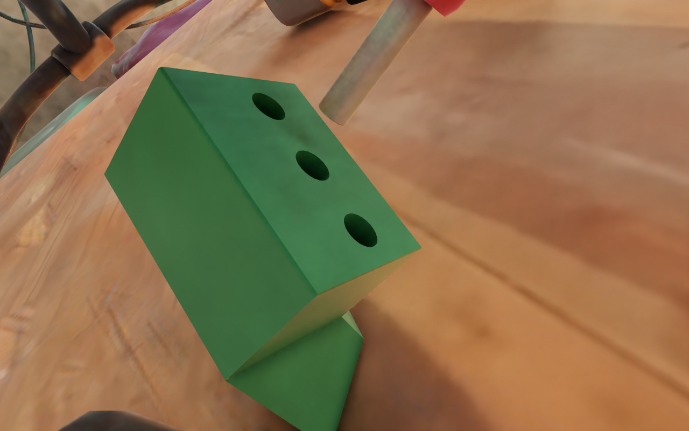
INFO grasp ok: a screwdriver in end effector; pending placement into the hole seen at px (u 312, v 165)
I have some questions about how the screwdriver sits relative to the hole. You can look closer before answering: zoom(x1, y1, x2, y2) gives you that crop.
zoom(220, 0, 490, 270)
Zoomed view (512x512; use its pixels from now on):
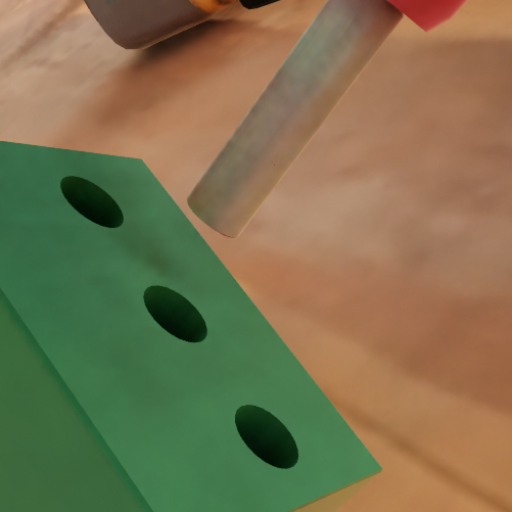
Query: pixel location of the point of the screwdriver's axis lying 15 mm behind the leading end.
[286, 115]
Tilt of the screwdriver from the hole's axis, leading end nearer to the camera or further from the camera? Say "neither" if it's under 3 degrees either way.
Nearer
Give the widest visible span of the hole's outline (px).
77 px
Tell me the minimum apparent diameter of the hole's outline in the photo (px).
37 px
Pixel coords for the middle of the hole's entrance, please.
[175, 313]
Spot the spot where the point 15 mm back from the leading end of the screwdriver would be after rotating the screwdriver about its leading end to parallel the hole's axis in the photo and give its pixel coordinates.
[288, 122]
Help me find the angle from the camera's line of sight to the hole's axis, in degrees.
61 degrees
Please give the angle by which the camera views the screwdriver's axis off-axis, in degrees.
74 degrees
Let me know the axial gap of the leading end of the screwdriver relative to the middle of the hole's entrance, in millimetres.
9.7 mm
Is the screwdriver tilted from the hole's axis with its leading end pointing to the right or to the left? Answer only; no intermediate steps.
Right
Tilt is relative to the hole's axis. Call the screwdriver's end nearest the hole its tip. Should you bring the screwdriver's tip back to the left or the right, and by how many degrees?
The left, 3°
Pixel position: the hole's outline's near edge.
[164, 329]
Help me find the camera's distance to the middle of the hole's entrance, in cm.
11.2 cm
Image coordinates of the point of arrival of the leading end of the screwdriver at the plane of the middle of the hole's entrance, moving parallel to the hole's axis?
[167, 273]
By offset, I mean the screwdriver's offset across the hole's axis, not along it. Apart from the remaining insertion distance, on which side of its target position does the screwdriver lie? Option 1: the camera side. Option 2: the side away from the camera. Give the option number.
2
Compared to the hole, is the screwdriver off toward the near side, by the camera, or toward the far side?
Toward the far side, 6.7 mm.
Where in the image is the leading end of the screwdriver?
[211, 218]
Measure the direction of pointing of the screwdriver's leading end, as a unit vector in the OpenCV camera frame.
[-0.58, 0.70, 0.41]
